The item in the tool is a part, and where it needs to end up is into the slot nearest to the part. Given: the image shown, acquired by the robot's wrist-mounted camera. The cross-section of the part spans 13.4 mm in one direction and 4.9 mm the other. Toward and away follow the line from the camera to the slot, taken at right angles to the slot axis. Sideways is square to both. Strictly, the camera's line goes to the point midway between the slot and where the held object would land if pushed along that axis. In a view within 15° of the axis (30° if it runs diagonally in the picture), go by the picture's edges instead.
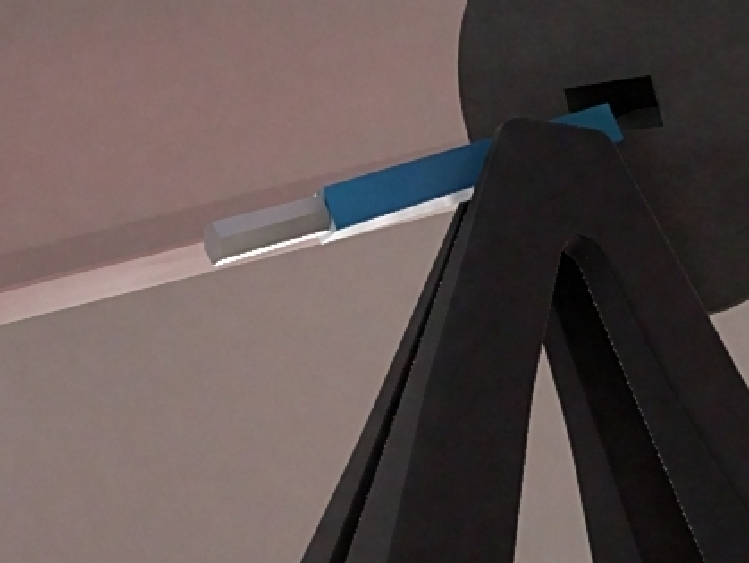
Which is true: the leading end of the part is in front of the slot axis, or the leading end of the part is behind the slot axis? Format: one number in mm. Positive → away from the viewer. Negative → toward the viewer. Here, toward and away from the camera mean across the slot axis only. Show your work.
Leading end at (594, 135), slot at (611, 106)
Gap along the axis ≈ 9.9 mm
Pushed straight in, it lands at (634, 116)
Its miss has a component of 16.8 px toward the viewer
Scale that way ≈ 5.57 px/mm
Offset = 16.8 / 5.57 = 3.0 mm
So: -3.0
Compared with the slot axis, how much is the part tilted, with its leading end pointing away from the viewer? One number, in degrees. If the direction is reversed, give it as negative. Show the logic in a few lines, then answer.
If it were straight, the part would be seen about 40° from end-on
It's seen about 50° from end-on
Its rear end leans 50 - 40 = 10° away from the viewer, so its leading end points toward the viewer
So: -10
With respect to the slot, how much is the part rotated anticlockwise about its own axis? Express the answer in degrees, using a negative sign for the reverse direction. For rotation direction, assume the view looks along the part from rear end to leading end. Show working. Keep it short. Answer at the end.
Across its leading end, its midline runs from (587, 118) to (601, 152)
Matched to the slot, that would run from (590, 117) to (598, 153)
So it's rolled about 17° anticlockwise
So: 17
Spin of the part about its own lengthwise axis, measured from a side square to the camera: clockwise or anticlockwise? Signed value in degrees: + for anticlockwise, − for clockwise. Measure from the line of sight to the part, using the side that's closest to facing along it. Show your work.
Across its leading end, its midline runs from (587, 118) to (601, 152)
Square to the camera, that would run from (588, 117) to (599, 153)
So it's rolled about 9° anticlockwise
So: 9
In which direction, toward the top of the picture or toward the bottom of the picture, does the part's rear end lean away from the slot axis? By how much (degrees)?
6° up
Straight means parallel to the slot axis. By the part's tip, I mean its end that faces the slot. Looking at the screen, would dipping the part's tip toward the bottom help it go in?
No
